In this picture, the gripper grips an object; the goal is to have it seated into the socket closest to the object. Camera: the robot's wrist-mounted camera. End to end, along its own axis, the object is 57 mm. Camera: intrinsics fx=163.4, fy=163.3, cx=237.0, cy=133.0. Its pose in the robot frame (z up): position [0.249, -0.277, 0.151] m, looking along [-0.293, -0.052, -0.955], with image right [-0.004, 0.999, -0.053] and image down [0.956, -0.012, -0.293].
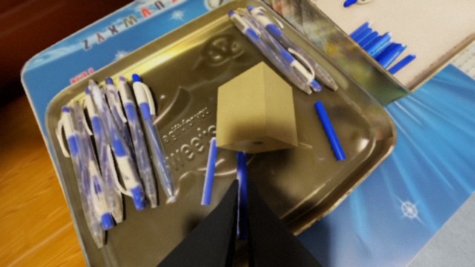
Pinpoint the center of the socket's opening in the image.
(257, 143)
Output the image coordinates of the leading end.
(241, 151)
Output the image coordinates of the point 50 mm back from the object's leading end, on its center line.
(242, 226)
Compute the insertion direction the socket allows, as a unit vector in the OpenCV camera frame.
[0.00, -0.96, 0.29]
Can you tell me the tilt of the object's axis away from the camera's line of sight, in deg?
88°
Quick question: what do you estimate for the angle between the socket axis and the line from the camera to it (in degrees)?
76°
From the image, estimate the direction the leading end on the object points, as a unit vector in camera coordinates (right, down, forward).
[0.00, -0.99, 0.14]
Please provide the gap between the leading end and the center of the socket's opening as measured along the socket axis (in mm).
4.0 mm
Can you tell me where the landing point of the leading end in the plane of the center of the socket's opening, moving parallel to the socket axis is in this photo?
(241, 145)
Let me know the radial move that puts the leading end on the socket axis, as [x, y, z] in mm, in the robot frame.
[0.0, 10.7, 8.1]
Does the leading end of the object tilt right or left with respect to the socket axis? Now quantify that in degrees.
0°
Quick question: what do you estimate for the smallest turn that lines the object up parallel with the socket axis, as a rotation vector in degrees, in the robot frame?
[0, -9, 0]
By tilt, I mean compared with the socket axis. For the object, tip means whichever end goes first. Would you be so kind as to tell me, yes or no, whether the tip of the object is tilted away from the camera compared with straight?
No
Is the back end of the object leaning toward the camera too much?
No
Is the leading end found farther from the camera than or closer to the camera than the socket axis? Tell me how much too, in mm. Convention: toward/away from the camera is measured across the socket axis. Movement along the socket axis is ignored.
Unclear from this view: somewhere between 2.0 mm closer and 10.0 mm farther. A closer look or another angle would help.
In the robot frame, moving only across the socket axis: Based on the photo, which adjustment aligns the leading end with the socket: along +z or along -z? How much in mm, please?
Can't tell exactly from this view: somewhere between 3.0 mm +z and 15.0 mm +z. A closer look or another angle would help.
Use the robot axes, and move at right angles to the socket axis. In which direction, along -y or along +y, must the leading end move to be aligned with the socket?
+y
